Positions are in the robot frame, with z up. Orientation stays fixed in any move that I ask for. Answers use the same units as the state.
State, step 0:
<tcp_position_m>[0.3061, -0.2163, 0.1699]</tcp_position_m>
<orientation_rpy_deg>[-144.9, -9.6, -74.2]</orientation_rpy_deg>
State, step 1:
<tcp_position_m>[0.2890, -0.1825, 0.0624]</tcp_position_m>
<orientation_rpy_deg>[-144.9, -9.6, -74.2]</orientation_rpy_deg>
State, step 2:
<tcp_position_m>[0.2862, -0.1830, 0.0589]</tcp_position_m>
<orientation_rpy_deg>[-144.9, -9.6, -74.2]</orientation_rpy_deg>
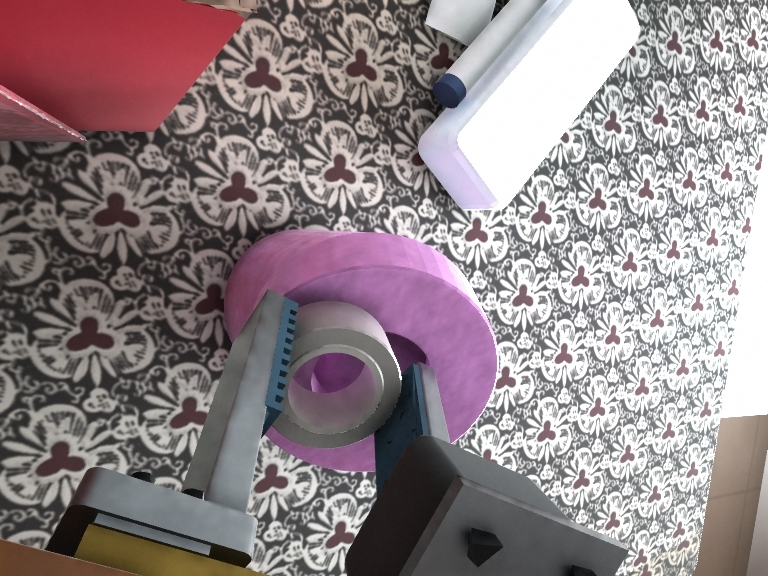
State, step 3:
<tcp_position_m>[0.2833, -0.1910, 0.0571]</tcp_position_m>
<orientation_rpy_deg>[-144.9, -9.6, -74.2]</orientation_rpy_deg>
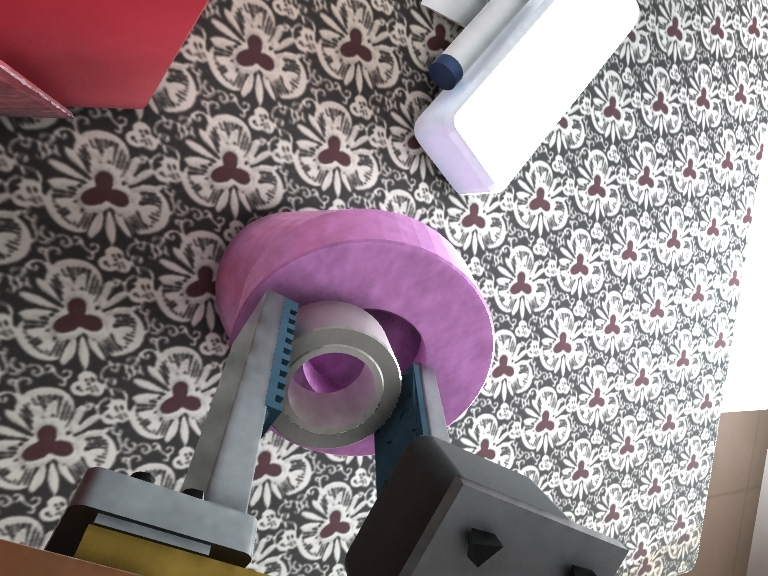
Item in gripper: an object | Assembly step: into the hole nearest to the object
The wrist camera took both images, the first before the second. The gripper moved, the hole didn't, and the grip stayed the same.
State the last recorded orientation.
[-144.9, -9.6, -74.2]
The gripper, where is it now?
[0.2833, -0.1910, 0.0571]
